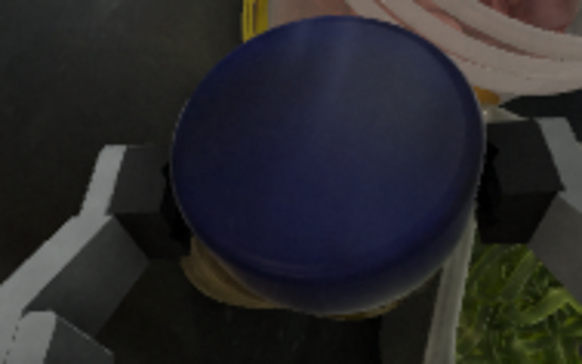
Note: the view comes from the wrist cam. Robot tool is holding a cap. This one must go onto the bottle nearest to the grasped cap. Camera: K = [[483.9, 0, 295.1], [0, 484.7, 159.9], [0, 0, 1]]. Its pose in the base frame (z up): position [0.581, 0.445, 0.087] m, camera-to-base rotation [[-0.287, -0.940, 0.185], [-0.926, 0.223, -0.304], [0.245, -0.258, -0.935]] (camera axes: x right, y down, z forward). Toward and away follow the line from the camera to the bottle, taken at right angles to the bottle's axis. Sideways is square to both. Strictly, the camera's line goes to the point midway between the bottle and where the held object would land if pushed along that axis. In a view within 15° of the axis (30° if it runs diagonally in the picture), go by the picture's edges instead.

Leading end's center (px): (331, 177)
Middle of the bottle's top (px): (370, 207)
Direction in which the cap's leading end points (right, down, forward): [0.18, 0.50, 0.85]
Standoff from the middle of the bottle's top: 23.5 mm
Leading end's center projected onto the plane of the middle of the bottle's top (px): (302, 198)
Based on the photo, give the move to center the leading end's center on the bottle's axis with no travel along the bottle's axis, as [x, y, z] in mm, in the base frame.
[-7.0, -17.4, 0.0]
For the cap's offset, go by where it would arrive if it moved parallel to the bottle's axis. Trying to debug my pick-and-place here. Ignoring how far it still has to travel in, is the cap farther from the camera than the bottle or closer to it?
Closer
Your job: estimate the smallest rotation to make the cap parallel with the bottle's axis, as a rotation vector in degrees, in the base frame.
[19, -22, 0]
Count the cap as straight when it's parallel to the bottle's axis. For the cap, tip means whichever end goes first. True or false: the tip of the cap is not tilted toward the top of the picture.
True
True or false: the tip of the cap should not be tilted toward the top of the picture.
False
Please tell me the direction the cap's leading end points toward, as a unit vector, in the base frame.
[-0.36, -0.32, -0.88]
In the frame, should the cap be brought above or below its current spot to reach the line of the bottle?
Below
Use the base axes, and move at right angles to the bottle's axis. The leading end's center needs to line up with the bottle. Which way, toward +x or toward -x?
-x
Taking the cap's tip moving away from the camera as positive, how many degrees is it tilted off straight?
15.0°
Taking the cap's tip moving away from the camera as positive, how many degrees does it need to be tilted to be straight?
-15.0°
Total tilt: 28.8°
